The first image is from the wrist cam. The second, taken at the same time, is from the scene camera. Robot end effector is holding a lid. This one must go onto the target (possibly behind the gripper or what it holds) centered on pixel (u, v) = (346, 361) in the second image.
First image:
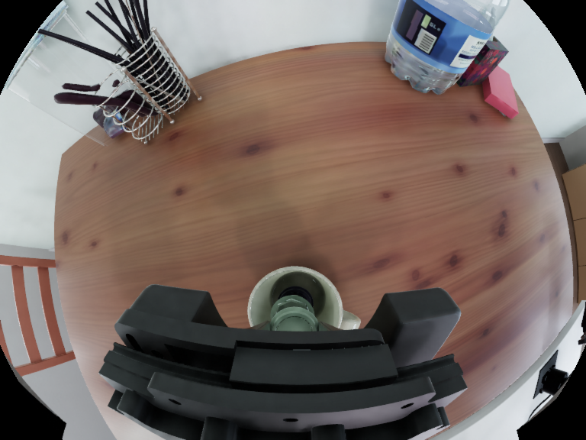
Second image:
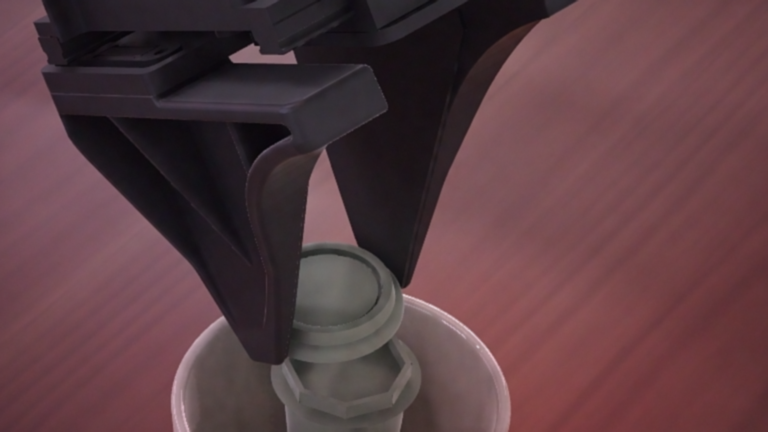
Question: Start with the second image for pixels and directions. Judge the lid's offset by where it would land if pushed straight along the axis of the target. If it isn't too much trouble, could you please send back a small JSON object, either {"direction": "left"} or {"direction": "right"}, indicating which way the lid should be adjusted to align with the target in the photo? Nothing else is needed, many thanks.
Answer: {"direction": "right"}

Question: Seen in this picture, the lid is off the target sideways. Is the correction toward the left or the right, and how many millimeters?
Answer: Toward the right, 5.2 mm

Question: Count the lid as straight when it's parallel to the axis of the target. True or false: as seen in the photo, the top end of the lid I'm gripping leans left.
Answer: True

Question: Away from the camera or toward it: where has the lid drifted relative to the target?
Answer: Away from it

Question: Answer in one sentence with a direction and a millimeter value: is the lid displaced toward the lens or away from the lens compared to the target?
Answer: It is displaced 1.9 mm away from the lens.

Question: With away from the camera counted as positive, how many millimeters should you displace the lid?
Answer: -1.9 mm
